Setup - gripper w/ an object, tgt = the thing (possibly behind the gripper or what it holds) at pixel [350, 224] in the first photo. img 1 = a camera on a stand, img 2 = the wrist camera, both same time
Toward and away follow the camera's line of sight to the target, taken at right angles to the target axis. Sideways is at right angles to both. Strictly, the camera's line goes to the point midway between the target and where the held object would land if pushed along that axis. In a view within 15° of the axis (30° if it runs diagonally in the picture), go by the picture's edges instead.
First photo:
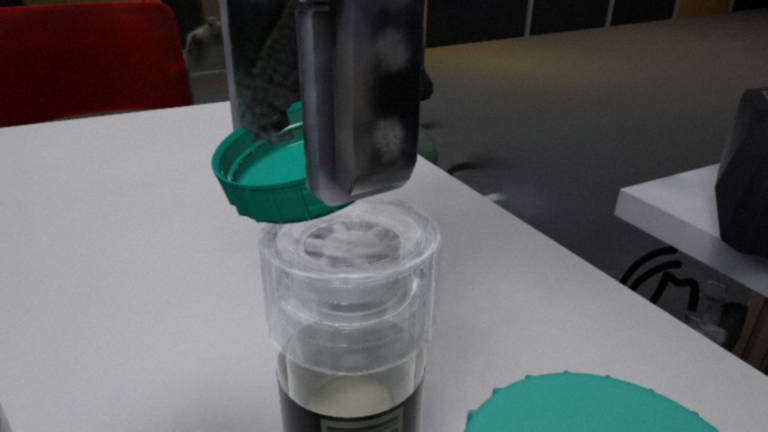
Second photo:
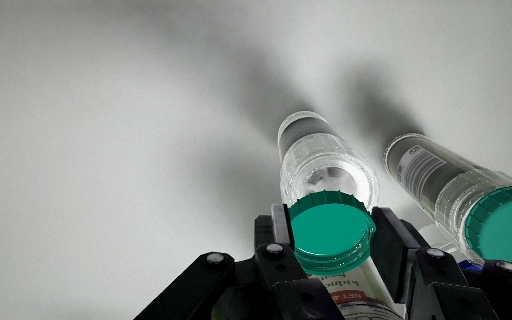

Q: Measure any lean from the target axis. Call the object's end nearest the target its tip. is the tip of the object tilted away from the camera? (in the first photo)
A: yes
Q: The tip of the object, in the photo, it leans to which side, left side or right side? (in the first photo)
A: right
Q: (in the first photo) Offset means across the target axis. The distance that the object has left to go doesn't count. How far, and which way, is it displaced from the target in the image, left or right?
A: 9 mm left
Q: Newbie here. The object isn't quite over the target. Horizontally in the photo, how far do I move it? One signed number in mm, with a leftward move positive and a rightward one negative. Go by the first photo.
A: -9 mm
